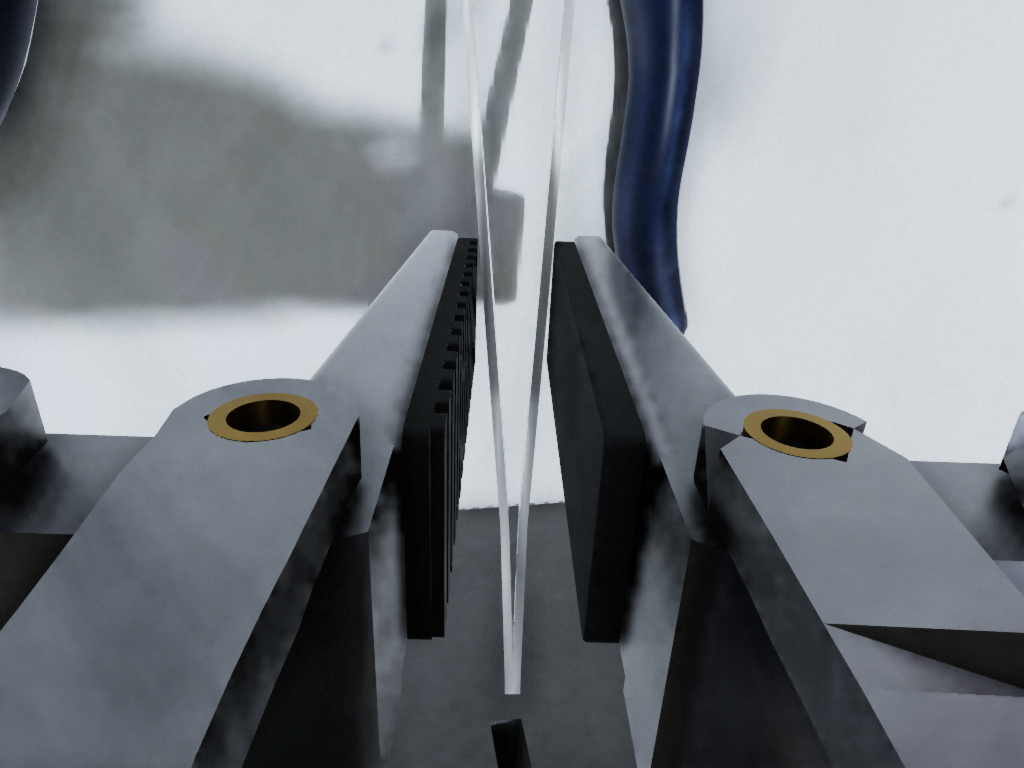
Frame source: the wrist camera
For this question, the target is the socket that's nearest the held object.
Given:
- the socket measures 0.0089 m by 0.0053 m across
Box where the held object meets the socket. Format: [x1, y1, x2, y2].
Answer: [330, 478, 620, 768]
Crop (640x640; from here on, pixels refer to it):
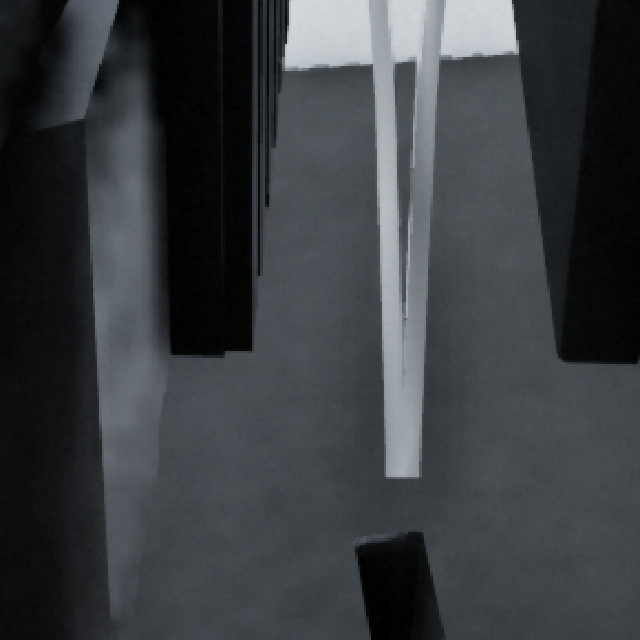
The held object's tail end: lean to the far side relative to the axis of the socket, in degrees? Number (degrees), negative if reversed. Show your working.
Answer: If it were straight, the held object would be seen about 37° from end-on
It's seen about 57° from end-on
Its tail end leans 57 - 37 = 20° to the far side, so its leading end points to the near side
=> 20
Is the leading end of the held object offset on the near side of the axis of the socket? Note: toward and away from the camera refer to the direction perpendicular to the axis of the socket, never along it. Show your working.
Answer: Leading end at (402, 453), socket at (398, 587)
Gap along the axis ≈ 3.2 mm
Pushed straight in, it lands at (400, 480)
Its miss has a component of 106.6 px to the far side
Scale that way ≈ 11.9 px/mm
Offset = 106.6 / 11.9 = 9.0 mm
=> No
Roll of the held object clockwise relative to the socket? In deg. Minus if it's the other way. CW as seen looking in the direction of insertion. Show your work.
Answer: Across its leading end, its midline runs from (386, 453) to (419, 453)
Matched to the socket, that would run from (386, 455) to (419, 451)
So it's rolled about 12° clockwise
=> 12
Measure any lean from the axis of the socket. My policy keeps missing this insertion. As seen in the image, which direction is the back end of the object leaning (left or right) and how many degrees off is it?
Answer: Left, 5 degrees
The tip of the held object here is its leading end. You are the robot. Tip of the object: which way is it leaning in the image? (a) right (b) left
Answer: a
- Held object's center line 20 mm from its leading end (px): (404, 212)
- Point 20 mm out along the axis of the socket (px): (416, 405)
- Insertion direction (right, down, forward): [-0.06, 0.87, 0.50]
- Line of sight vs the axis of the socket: 33 degrees
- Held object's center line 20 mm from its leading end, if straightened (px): (420, 270)
